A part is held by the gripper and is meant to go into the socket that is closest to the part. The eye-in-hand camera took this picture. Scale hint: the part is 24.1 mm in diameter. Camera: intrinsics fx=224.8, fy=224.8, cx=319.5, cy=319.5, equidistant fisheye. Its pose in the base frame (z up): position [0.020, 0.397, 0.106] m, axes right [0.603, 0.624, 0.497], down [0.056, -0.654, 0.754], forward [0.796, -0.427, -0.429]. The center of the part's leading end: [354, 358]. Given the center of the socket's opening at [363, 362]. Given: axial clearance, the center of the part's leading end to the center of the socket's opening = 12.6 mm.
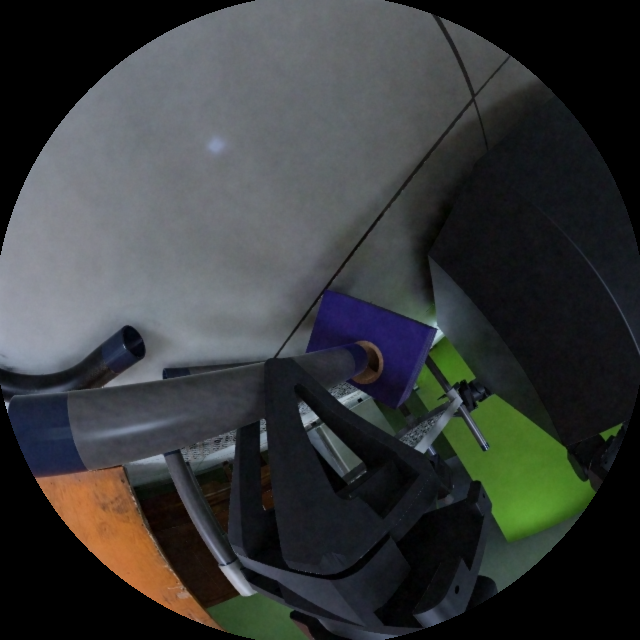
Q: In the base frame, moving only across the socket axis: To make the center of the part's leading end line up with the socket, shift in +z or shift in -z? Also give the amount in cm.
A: +z, 0.4 cm
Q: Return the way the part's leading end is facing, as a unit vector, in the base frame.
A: [1.00, 0.02, -0.08]
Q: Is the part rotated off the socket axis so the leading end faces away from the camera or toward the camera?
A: Away
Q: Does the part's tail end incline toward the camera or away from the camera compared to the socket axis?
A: Toward
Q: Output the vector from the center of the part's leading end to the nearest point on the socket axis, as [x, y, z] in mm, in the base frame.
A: [0.0, -1.6, 4.1]
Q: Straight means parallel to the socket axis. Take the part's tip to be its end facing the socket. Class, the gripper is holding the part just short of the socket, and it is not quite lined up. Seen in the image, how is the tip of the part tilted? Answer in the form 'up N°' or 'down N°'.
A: up 4°
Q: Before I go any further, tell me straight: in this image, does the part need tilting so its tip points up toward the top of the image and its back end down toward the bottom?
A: No
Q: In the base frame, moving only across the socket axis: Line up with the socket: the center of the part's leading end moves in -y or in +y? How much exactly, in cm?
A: -y, 0.2 cm
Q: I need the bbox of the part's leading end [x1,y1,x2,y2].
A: [340, 343, 368, 374]
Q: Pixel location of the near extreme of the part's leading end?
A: [367, 355]
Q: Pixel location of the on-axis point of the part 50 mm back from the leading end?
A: [314, 373]
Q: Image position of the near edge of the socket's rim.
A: [378, 358]
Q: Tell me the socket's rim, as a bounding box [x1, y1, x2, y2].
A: [347, 344, 379, 380]
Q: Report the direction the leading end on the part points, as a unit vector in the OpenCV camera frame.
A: [0.58, -0.02, 0.82]
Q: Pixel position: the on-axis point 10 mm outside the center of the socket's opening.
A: [357, 364]
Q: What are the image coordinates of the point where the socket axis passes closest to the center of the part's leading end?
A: [355, 364]
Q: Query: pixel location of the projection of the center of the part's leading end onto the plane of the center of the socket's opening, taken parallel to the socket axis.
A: [361, 357]
